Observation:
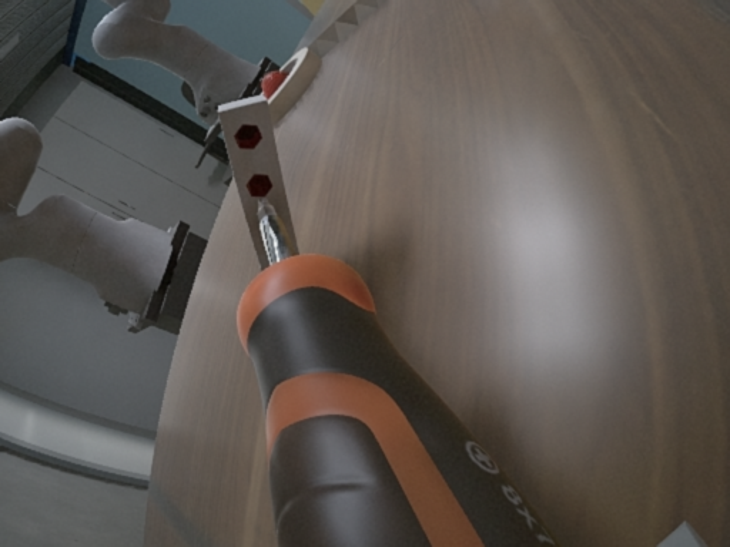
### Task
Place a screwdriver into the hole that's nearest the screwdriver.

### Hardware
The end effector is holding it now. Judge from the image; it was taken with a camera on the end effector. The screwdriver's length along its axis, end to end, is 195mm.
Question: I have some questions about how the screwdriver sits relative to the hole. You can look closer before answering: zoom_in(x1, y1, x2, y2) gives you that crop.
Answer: zoom_in(180, 120, 330, 270)
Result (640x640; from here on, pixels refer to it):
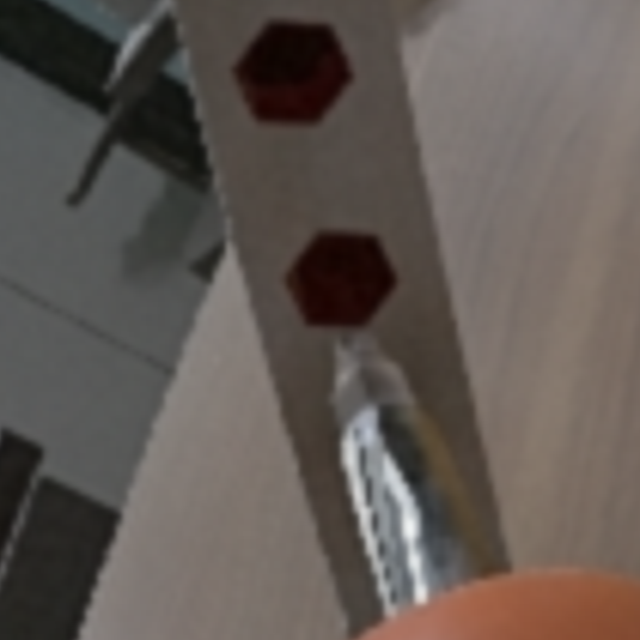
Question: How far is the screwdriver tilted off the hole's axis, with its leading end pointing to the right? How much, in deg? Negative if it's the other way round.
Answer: -1
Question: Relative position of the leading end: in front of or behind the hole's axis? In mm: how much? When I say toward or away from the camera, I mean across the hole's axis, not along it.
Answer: behind, 5.4 mm
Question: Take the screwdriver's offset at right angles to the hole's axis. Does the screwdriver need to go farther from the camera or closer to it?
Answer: Closer to the camera, by 5.4 mm.
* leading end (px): (354, 343)
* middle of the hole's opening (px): (341, 279)
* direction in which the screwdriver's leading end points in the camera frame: [-0.37, -0.53, 0.76]
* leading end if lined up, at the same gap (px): (345, 292)
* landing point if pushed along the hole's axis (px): (350, 329)
